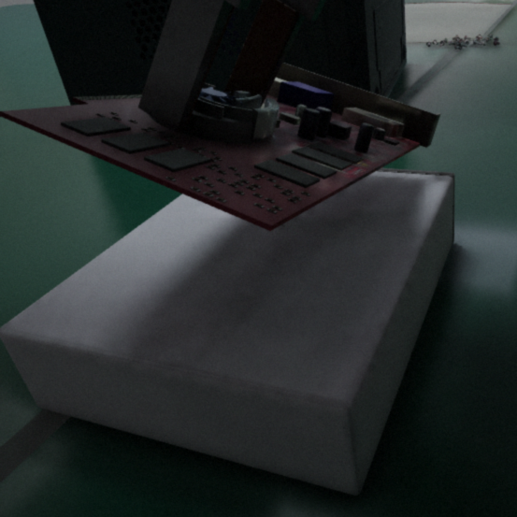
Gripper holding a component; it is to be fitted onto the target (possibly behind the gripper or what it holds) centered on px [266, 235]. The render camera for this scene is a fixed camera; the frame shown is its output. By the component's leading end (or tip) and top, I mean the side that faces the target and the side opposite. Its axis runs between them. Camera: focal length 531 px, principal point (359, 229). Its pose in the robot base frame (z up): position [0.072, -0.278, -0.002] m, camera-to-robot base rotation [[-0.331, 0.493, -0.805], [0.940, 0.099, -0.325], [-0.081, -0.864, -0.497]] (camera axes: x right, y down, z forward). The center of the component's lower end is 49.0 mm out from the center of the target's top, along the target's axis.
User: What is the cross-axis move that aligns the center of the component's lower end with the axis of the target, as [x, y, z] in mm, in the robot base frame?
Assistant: [6.0, -5.9, 0.0]
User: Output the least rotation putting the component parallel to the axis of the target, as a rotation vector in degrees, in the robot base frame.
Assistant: [17, 13, 0]
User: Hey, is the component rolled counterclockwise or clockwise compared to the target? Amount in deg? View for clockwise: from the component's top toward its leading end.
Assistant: Clockwise, 1°
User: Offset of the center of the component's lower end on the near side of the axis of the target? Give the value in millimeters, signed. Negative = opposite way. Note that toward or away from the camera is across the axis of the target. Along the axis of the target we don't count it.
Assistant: -2
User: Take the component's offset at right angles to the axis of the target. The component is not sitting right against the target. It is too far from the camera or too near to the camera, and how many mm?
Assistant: Too far from the camera, by 2 mm.
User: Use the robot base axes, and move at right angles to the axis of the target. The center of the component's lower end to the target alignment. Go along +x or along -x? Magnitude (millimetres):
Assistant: +x, 6 mm
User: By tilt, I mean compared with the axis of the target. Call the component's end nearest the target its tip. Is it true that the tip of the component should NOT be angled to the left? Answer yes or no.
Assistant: yes
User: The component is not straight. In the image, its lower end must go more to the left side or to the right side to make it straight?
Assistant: right
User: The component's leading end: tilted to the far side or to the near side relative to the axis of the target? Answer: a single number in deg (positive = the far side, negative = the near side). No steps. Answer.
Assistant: -2
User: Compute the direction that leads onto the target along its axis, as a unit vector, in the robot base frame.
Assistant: [0.00, 0.00, -1.00]
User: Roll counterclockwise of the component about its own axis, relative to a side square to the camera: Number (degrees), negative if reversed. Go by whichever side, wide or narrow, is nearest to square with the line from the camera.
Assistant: -26
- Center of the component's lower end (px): (266, 132)
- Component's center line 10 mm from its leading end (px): (271, 109)
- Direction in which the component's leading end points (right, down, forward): [-0.26, 0.89, 0.38]
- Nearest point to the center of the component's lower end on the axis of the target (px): (247, 136)
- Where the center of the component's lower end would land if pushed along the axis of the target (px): (283, 230)
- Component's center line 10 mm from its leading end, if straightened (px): (262, 109)
